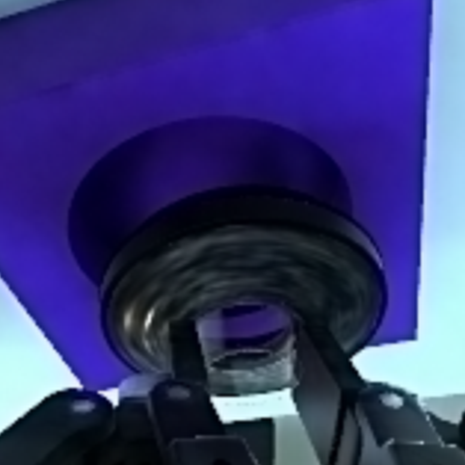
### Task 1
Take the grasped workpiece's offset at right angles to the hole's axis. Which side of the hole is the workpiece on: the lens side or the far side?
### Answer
the far side
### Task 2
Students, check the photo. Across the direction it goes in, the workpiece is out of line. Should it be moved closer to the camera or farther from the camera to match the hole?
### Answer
Closer
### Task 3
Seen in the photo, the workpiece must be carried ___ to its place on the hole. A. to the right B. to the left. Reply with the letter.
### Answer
B
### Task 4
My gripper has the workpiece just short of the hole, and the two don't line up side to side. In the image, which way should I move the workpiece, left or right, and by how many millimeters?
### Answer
Left, 6.9 mm
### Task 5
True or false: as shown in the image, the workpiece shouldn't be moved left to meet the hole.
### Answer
False
